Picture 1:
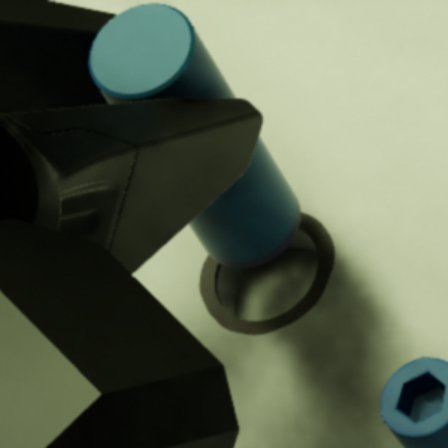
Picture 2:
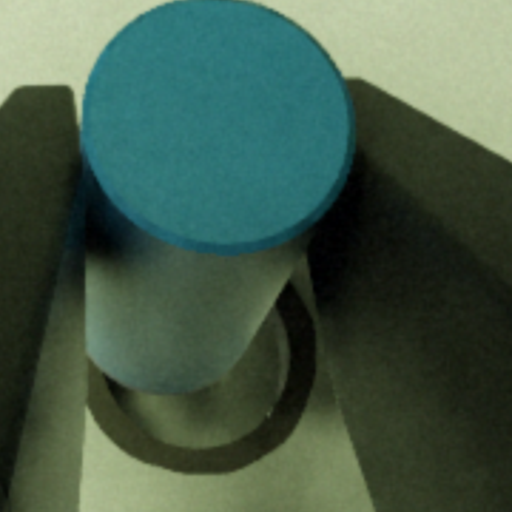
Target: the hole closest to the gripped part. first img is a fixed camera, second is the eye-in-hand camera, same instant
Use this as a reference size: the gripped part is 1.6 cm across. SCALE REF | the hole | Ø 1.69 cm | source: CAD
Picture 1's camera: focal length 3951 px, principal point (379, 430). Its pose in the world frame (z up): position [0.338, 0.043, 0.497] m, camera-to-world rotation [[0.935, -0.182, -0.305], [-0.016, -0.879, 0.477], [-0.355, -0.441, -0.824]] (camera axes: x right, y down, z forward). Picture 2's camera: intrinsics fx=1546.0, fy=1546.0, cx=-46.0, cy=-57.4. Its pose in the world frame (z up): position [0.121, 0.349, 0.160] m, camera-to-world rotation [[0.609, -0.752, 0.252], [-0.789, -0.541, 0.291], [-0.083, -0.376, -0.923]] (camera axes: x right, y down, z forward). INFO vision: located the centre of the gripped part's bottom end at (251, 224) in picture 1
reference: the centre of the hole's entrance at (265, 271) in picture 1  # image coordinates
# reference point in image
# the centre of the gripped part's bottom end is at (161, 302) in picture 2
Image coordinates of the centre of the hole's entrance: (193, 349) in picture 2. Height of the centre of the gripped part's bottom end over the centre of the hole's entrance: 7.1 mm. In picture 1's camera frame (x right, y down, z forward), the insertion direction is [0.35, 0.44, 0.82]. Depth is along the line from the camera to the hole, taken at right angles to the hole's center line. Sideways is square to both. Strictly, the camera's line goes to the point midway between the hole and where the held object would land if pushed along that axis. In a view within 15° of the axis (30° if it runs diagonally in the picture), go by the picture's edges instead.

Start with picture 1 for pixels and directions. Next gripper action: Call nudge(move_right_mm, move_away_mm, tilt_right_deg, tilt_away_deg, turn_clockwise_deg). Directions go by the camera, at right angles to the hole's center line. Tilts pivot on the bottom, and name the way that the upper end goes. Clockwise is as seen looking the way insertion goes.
nudge(-2.8, -3.3, -4, 1, 0)
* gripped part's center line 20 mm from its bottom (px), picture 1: (208, 155)
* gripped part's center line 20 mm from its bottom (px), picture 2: (179, 244)
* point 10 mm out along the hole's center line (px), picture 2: (201, 333)
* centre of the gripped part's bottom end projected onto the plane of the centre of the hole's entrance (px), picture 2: (158, 315)
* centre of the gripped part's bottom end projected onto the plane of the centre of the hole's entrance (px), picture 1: (269, 246)
